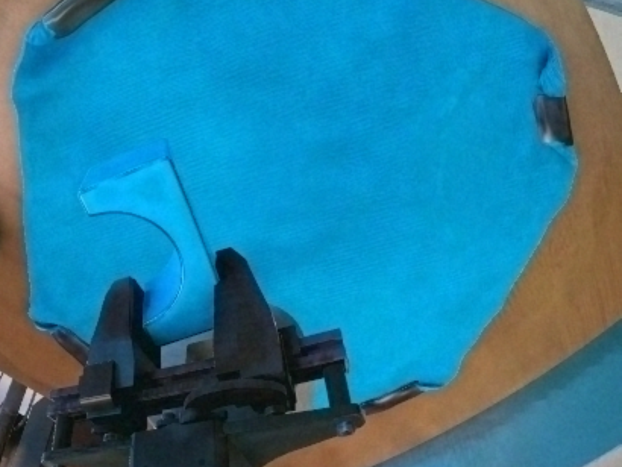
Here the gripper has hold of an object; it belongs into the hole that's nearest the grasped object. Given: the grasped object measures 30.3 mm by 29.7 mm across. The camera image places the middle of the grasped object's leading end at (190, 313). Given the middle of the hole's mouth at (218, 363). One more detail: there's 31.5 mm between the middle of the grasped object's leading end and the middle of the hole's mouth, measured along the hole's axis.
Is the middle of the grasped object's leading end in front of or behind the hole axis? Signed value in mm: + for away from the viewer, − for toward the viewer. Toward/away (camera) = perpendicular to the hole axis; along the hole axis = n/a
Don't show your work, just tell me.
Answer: -2.1

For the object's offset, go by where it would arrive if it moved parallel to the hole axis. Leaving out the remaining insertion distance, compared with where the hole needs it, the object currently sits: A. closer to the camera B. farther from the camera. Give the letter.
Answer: A

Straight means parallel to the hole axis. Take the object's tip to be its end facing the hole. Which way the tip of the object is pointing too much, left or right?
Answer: It points too much to the left.

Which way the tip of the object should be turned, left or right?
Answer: It should be turned to the right.
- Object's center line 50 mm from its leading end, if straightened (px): (128, 202)
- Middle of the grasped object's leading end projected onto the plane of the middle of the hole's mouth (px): (219, 366)
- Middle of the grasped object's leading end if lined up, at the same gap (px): (189, 310)

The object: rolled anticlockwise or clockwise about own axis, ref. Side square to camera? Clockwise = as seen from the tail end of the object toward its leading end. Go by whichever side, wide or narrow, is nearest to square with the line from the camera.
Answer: Clockwise

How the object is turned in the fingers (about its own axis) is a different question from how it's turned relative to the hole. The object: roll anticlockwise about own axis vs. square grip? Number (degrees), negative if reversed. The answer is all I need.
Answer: 9
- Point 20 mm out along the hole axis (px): (200, 331)

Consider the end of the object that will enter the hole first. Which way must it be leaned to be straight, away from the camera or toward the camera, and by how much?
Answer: Away from the camera, 5°

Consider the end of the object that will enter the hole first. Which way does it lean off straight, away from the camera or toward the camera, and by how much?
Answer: Toward the camera, 5°

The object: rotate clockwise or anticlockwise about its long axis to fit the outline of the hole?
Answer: Clockwise

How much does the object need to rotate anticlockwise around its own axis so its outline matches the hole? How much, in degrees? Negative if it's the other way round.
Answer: -11
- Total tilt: 7°
